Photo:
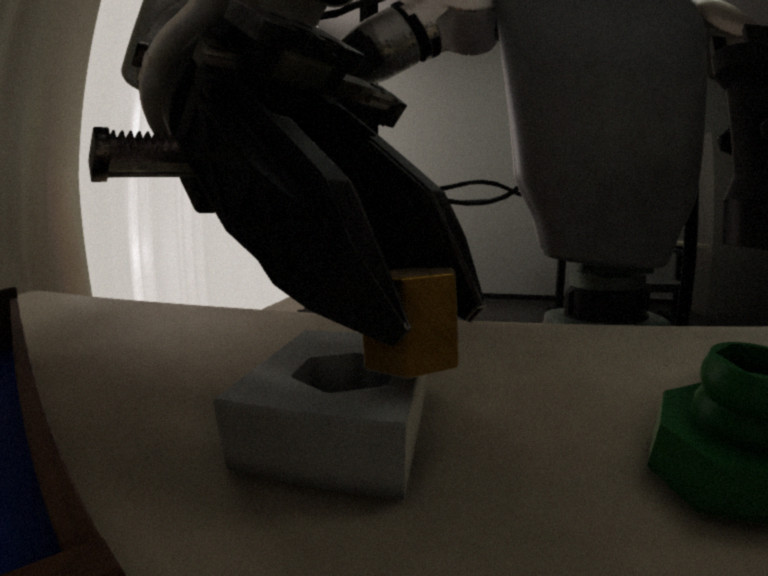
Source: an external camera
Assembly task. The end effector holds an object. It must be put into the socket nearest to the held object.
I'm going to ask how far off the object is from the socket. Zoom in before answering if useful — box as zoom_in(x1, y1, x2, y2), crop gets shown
zoom_in(230, 150, 640, 560)
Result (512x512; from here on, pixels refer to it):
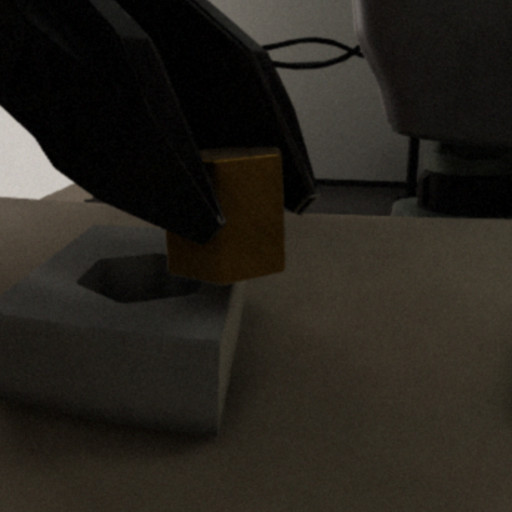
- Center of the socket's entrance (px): (143, 275)
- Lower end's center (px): (229, 264)
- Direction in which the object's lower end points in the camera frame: [0.07, 0.99, 0.12]
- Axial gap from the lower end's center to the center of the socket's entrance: 3.4 mm
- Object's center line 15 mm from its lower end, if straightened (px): (230, 181)
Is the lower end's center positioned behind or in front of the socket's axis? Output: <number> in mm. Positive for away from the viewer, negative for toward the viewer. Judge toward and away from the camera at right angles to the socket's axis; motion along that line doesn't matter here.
-3.5
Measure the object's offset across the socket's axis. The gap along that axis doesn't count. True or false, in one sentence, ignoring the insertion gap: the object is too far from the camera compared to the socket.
False, it is not too far from the camera.
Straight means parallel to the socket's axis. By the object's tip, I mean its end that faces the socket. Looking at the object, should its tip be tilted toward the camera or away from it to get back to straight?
away
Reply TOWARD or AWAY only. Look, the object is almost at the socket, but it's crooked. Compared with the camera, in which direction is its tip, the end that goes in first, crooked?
TOWARD
